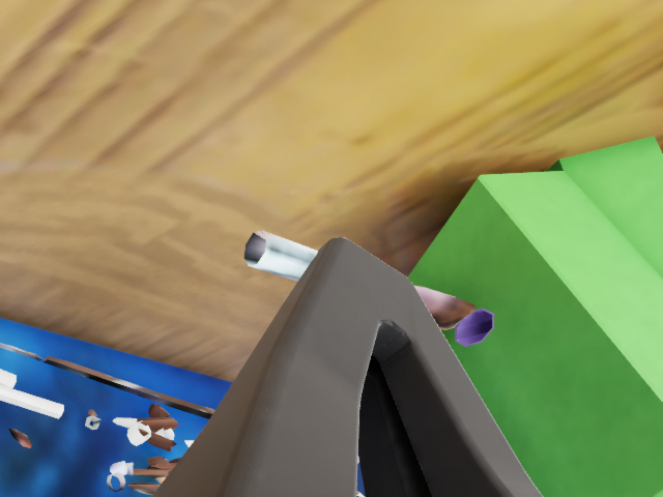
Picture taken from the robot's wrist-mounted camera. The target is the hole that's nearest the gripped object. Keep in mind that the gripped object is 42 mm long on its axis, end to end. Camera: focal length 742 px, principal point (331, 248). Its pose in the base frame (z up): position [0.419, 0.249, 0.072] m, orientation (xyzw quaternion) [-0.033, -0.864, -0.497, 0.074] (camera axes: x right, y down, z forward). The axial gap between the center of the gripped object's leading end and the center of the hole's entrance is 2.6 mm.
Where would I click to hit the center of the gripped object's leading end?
(463, 319)
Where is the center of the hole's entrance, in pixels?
(474, 327)
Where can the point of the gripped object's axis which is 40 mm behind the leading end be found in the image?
(266, 252)
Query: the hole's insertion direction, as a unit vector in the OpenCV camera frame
[0.79, -0.09, 0.60]
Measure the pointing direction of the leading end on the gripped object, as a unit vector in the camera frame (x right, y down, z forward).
[0.74, 0.27, 0.62]
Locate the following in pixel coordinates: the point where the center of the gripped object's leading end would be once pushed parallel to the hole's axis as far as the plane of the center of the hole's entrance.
(474, 317)
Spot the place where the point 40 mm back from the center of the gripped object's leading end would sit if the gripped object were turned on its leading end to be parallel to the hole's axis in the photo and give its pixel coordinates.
(249, 367)
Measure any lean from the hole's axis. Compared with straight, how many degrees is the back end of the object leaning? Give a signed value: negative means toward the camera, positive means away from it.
-8°
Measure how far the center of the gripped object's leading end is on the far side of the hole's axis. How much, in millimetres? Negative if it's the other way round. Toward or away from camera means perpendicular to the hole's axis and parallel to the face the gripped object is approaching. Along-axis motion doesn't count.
-0.7
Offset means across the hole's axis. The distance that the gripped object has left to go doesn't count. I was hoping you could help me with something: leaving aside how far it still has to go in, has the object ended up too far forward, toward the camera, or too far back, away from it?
forward
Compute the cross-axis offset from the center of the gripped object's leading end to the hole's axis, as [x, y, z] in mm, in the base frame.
[0.2, 1.1, 1.3]
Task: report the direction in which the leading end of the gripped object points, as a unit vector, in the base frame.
[-0.75, 0.66, 0.05]
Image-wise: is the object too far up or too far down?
Too far up
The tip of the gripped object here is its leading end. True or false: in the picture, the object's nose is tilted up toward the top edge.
False
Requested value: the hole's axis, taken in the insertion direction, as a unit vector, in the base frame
[-0.85, 0.46, -0.25]
